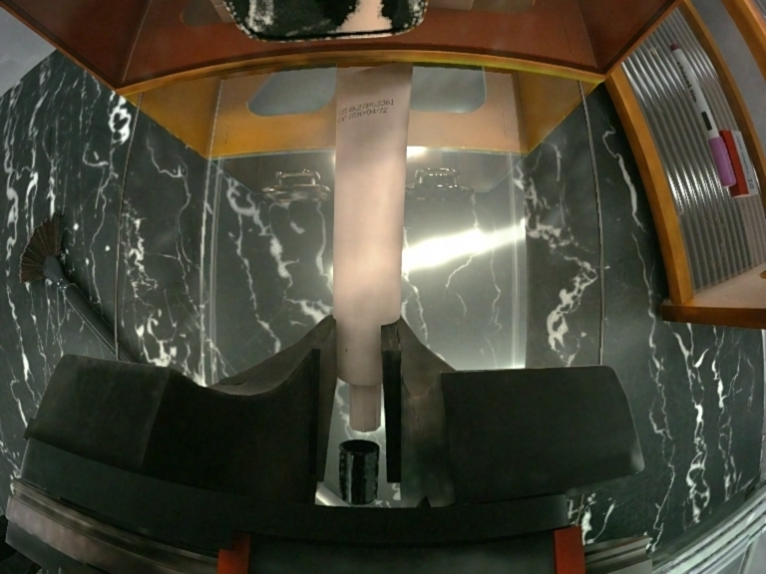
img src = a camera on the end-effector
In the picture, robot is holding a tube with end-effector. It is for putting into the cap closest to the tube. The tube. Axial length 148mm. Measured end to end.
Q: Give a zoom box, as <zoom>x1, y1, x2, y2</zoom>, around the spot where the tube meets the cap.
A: <zoom>260, 340, 420, 500</zoom>
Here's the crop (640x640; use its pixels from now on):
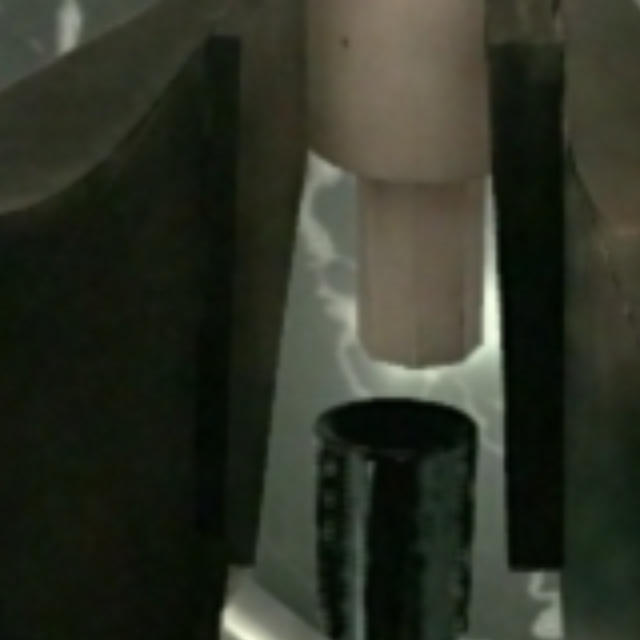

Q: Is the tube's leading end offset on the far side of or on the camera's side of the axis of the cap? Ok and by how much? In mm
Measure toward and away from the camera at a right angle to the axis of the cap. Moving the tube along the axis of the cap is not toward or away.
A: 2.0 mm to the far side

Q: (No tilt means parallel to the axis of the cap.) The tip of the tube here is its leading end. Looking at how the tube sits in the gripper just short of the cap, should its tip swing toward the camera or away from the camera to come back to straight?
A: Its tip should swing 9° toward the camera.

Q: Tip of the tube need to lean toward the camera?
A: Yes

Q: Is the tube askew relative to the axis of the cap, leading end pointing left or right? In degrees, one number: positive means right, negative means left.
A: 1
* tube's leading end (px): [419, 341]
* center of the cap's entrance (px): [396, 424]
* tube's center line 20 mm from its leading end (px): [421, 167]
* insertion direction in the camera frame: [-0.03, 1.00, -0.04]
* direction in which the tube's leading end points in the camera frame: [-0.02, 0.99, 0.11]
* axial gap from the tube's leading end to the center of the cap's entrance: 8.9 mm
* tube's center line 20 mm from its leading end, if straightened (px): [424, 159]
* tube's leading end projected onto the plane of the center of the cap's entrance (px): [418, 418]
